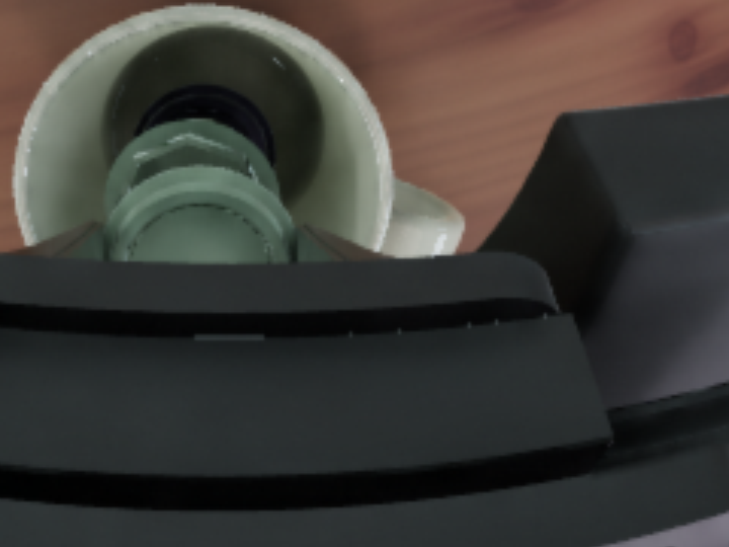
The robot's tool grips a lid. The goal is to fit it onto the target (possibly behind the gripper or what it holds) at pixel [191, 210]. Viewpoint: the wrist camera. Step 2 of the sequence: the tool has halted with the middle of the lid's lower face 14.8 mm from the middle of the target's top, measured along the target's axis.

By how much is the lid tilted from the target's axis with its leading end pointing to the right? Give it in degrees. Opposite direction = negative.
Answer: -3
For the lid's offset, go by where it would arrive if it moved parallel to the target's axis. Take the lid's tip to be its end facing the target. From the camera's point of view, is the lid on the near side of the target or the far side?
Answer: The far side.
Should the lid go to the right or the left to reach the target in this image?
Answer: The left
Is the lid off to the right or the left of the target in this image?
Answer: The right
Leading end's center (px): x=199, y=258
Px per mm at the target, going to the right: 5.1
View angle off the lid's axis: 21°
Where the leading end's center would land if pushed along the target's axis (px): x=203, y=233
